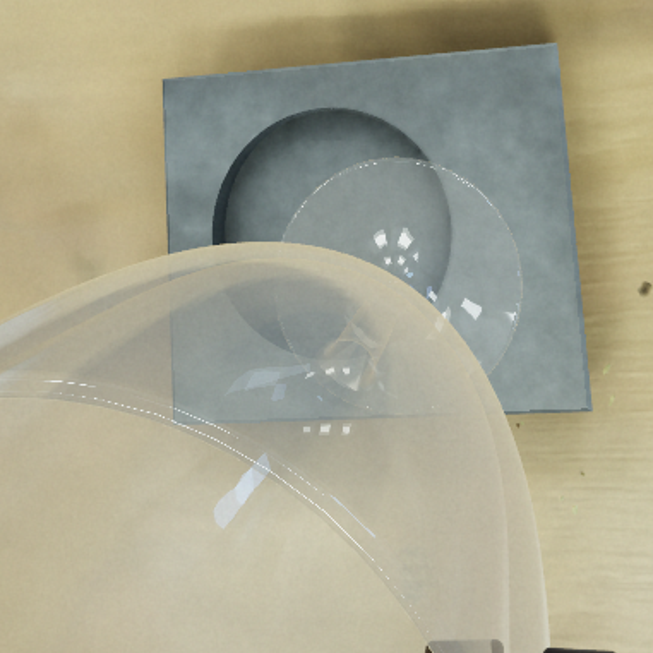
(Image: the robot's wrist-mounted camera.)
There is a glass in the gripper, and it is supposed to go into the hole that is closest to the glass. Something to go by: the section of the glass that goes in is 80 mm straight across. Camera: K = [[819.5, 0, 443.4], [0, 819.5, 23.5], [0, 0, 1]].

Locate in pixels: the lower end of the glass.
(397, 283)
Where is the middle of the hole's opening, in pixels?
(329, 231)
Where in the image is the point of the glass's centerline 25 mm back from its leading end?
(385, 302)
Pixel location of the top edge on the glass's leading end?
(397, 157)
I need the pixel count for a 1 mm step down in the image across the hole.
3.1
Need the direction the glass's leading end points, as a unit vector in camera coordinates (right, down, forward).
[0.08, 0.09, 0.99]
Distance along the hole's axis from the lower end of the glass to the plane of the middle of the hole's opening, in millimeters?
6.5 mm
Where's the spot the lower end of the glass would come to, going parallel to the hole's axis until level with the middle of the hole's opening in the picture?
(401, 279)
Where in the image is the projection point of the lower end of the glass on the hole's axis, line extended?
(323, 234)
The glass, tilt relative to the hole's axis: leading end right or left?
left
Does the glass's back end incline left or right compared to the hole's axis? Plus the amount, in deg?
3.5° right
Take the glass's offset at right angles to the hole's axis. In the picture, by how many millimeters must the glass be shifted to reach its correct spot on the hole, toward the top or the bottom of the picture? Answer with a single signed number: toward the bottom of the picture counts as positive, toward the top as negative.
-14.8 mm
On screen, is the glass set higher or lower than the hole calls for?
lower
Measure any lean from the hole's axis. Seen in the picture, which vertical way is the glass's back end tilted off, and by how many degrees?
Down, 1.9°
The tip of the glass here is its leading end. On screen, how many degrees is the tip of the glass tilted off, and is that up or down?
1.9°, up
